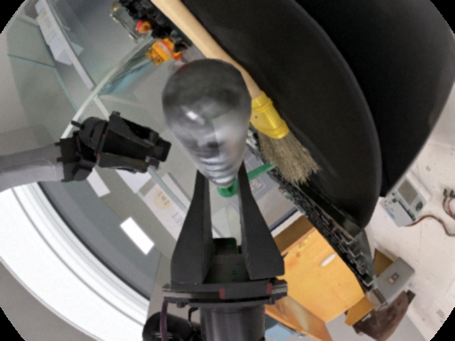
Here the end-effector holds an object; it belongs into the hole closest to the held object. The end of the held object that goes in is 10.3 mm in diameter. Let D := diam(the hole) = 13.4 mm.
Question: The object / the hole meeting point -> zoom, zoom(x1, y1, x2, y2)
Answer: zoom(170, 140, 270, 240)
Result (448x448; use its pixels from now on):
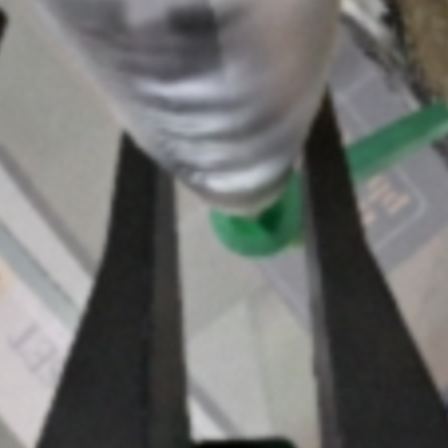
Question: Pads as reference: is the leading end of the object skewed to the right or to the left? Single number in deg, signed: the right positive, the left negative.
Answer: +1
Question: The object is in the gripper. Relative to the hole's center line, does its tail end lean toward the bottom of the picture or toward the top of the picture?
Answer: up
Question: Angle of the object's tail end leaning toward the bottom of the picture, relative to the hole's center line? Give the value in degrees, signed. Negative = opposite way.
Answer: -9
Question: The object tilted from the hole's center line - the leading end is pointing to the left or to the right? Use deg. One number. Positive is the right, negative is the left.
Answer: -11
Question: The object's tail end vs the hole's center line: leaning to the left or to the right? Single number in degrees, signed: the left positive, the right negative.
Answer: -11
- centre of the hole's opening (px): (255, 210)
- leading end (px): (251, 211)
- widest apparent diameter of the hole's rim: 58 px
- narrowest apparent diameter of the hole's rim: 55 px
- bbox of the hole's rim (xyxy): [227, 181, 283, 239]
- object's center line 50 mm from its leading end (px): (240, 164)
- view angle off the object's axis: 9 degrees
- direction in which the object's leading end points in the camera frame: [0.03, 0.25, 0.97]
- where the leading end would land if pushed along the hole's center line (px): (255, 211)
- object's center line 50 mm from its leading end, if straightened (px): (184, 211)
